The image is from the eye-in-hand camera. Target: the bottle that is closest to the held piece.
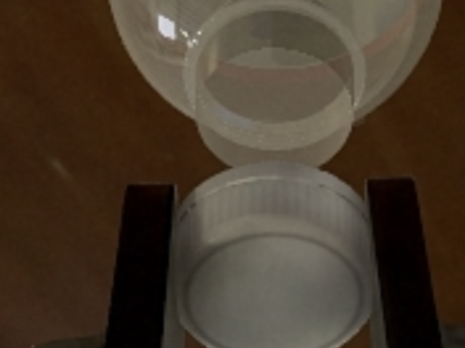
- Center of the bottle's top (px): (274, 115)
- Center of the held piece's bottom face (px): (273, 239)
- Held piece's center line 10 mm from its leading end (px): (273, 289)
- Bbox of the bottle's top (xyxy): [194, 47, 354, 178]
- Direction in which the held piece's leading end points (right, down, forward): [-0.02, -0.60, 0.80]
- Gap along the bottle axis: 24.9 mm
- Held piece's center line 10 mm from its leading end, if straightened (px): (272, 287)
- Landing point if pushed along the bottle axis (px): (274, 136)

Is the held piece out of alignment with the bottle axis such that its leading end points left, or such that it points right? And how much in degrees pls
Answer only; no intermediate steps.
Left, 0.7 degrees

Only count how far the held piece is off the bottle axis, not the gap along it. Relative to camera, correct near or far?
Near

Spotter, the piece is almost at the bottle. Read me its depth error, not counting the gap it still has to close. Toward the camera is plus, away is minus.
-4.0 mm
